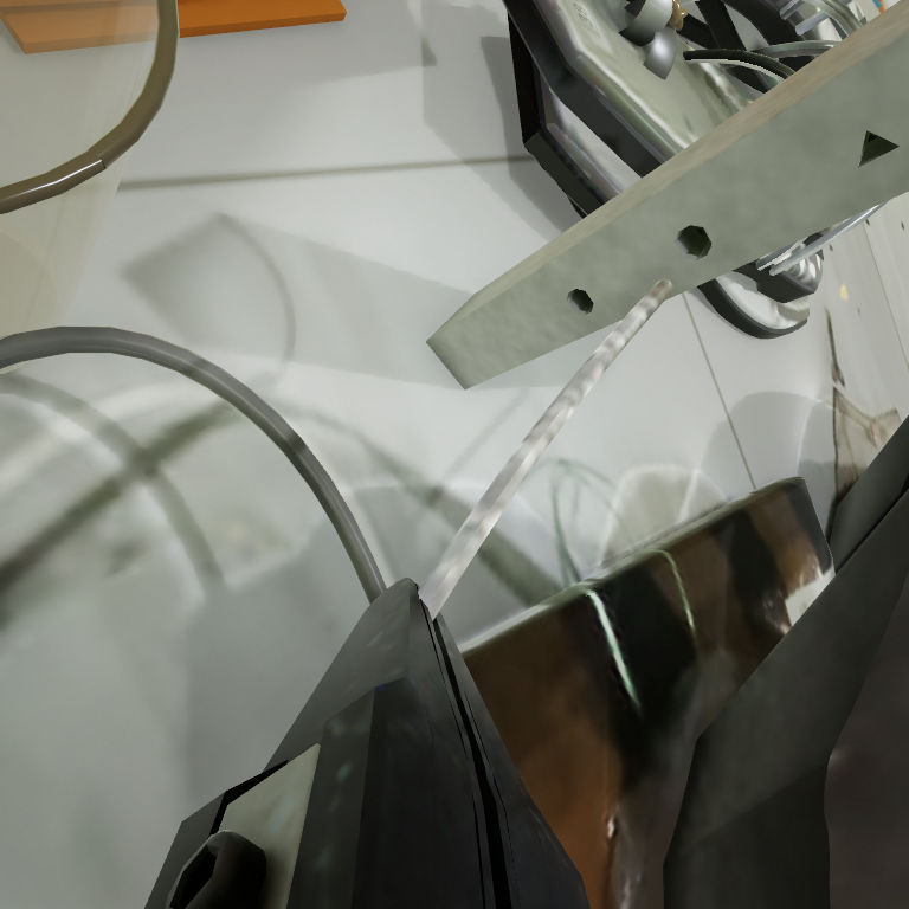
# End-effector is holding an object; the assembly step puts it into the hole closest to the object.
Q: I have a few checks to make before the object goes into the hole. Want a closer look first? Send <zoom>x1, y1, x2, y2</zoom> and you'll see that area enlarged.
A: <zoom>570, 170, 740, 340</zoom>
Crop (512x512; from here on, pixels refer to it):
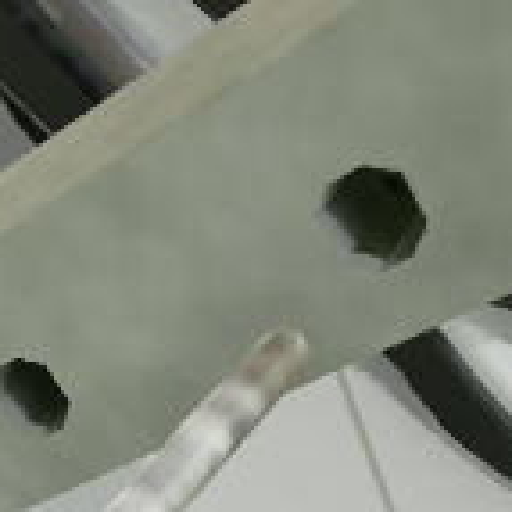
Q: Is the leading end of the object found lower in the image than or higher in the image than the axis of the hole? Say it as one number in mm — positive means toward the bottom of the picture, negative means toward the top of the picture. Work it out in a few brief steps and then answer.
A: Leading end at [285, 350], hole at [370, 220]
Gap along the axis ≈ 13.2 mm
Pushed straight in, it lands at [345, 261]
Its miss has a component of 46.8 px toward the bottom of the picture
Scale that way ≈ 13.37 px/mm
Offset = 46.8 / 13.37 = 3.5 mm
Answer: 3.5
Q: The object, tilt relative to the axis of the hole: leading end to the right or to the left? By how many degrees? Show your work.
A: Leading end at [285, 350]
10 mm back along its center line: [231, 425]
If it were straight, that would be at [235, 425]
The difference has a component of 3.4 px to the left
At about 15.2 px/mm, that's 3.4 / 15.2 = 0.2 mm
Its tail end leans asin(0.2 / 10) = 1° that way, so its leading end points to the right
Answer: right, 1 degree
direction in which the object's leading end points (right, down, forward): [0.56, -0.67, 0.49]
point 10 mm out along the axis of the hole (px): [326, 286]
